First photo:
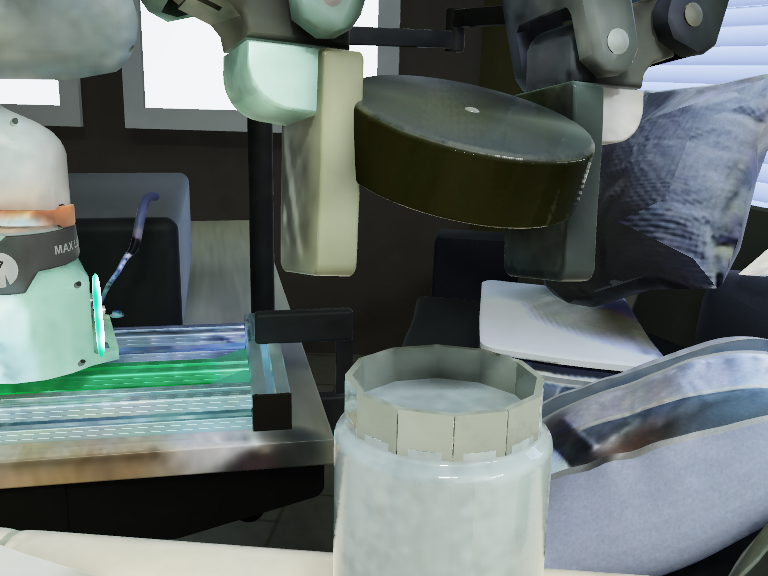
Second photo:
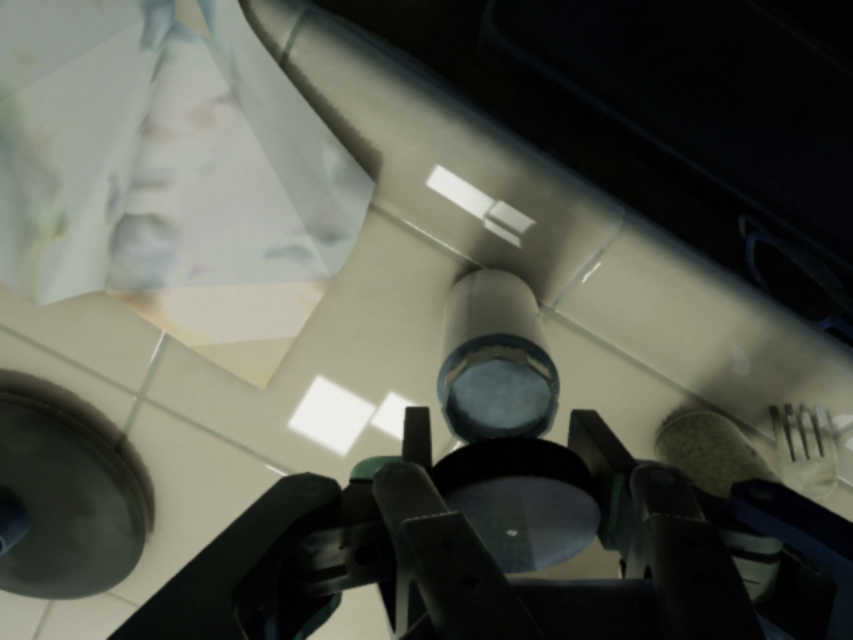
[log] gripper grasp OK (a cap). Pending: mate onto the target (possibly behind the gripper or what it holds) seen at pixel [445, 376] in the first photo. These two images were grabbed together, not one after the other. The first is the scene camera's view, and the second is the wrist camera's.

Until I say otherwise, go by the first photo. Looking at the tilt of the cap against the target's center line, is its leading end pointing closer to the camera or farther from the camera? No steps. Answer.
Farther

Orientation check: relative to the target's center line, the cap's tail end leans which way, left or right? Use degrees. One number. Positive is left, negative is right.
-11

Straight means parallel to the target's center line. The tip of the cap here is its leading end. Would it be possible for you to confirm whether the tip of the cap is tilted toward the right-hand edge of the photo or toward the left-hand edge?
It is tilted toward the left-hand edge.

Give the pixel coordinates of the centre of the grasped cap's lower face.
(455, 177)

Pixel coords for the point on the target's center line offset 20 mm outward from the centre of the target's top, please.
(449, 275)

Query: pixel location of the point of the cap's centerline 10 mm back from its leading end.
(468, 123)

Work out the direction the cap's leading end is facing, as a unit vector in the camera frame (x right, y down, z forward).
[-0.19, 0.87, 0.45]

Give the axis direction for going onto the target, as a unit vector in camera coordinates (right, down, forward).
[-0.02, 0.97, 0.25]

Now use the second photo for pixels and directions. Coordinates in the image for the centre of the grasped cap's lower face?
(506, 489)

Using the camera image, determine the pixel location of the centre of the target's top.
(499, 408)

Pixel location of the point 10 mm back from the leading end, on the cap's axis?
(511, 523)

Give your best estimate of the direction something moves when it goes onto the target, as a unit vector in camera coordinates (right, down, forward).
[0.07, -0.40, 0.92]

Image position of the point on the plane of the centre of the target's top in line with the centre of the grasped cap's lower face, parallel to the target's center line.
(499, 410)

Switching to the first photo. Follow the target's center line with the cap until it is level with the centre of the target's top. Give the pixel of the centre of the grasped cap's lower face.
(447, 377)
